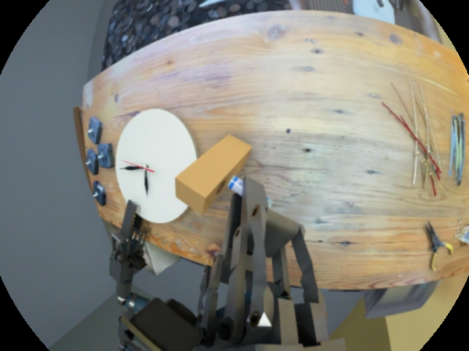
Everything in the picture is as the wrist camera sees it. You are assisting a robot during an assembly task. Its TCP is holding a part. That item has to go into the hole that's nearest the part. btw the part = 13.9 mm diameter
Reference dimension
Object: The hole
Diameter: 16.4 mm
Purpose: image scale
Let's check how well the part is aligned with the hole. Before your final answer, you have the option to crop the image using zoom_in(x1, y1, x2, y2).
zoom_in(180, 120, 280, 220)
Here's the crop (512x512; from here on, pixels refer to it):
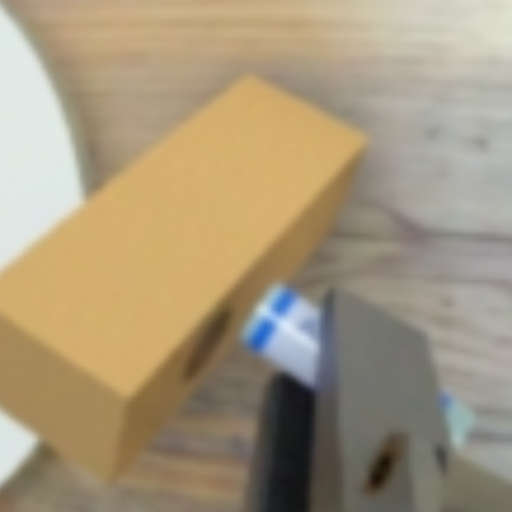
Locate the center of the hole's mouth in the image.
(207, 344)
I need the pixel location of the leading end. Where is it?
(257, 310)
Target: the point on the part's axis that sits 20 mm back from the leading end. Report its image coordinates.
(340, 365)
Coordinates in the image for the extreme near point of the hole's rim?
(199, 341)
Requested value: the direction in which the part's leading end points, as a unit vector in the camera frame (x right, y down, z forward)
[-0.83, -0.55, 0.08]
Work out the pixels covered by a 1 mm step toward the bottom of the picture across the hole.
4.8
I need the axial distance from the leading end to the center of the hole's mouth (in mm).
5.9
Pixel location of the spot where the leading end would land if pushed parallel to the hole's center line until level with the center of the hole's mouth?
(232, 295)
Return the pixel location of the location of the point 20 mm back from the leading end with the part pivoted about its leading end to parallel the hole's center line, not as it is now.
(342, 361)
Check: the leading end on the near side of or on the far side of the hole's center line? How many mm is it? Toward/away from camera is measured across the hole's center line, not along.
Hard to tell from this view: somewhere between 9.0 mm to the near side and 10.0 mm to the far side. A closer look or another angle would help.
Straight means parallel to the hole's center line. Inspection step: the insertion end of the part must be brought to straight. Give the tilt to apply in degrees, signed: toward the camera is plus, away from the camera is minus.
-6.3°
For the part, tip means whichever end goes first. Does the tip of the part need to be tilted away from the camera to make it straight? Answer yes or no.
yes
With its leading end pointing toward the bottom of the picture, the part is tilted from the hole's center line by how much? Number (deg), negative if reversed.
-2.6
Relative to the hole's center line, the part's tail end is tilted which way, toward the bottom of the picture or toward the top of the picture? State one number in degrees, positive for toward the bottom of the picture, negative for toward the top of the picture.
2.6
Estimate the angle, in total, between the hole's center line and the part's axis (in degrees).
6.8
